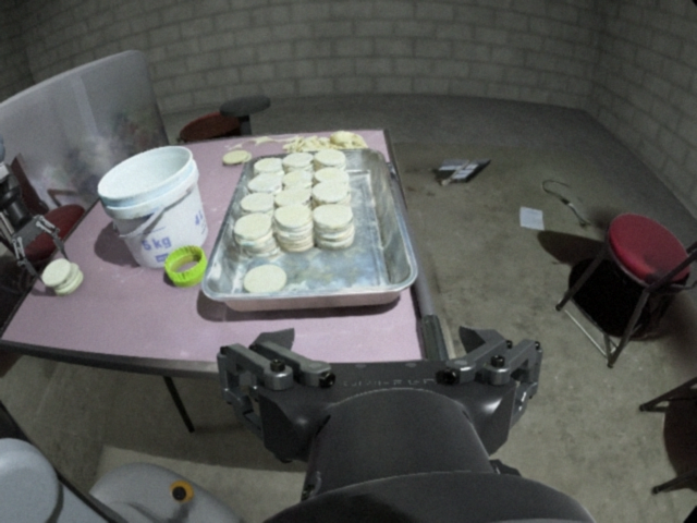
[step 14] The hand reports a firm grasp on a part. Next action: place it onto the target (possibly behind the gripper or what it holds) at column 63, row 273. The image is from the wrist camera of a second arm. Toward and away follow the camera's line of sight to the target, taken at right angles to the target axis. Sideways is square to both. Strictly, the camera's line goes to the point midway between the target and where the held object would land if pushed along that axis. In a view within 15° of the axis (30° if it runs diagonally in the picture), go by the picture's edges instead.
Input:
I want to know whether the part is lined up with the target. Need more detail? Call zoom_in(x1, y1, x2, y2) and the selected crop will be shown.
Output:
zoom_in(0, 240, 110, 350)
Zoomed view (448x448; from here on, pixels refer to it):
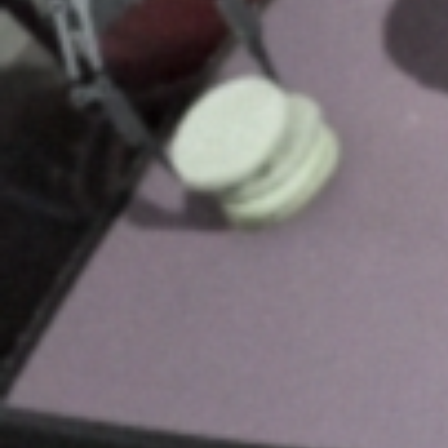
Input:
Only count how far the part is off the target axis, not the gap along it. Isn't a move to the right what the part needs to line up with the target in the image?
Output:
Yes
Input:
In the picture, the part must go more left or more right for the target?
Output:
More right
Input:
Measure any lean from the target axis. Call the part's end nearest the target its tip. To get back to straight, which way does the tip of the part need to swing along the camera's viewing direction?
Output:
Toward the camera
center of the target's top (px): (258, 139)
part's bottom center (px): (233, 138)
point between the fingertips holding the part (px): (236, 141)
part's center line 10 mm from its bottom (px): (224, 125)
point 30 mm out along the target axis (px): (231, 96)
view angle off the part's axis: 54 deg
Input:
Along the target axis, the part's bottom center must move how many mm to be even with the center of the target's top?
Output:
Hard to tell at this size: roughly 0 to 42 mm. A closer look would settle it.
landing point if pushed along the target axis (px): (241, 150)
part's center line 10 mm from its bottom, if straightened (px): (224, 124)
